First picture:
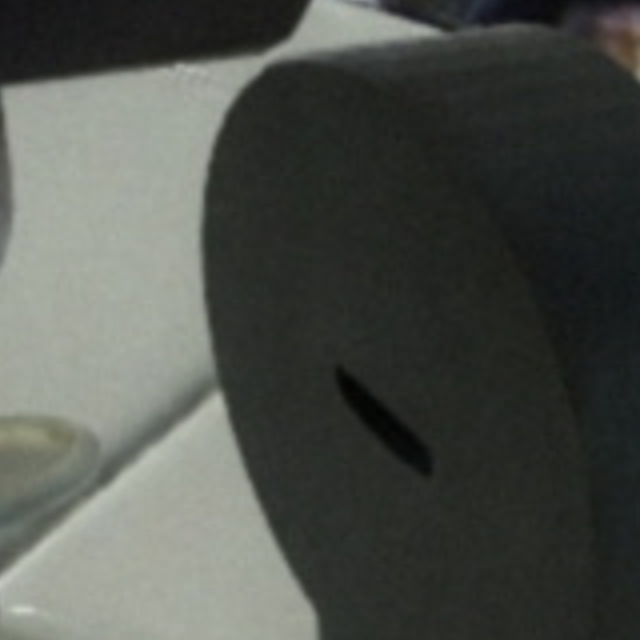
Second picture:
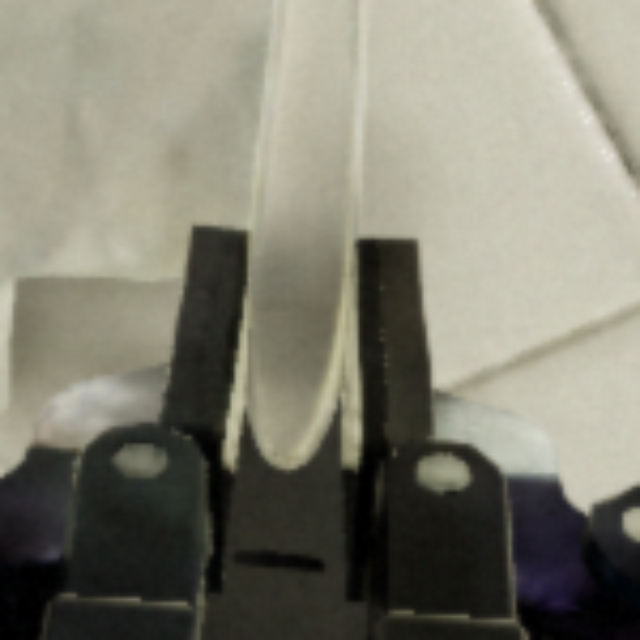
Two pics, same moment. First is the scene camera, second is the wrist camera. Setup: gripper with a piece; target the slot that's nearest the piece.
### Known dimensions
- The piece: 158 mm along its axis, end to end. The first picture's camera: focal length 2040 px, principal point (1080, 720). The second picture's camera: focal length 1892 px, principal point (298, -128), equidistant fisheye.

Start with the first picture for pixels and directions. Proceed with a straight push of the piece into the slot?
No. Move the piece 3.1 mm down in the image and 2.5 mm away from the camera. Then push it straight in.
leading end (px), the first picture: (97, 444)
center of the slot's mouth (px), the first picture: (382, 423)
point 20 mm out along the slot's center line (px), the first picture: (85, 502)
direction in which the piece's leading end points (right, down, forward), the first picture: [0.69, -0.35, 0.64]
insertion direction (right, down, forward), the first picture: [0.67, -0.33, 0.66]
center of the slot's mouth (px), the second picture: (278, 560)
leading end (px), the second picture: (283, 466)
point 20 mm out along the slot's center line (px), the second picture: (286, 439)
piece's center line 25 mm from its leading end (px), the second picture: (297, 291)
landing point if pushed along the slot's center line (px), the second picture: (276, 581)
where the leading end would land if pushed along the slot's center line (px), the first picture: (384, 372)
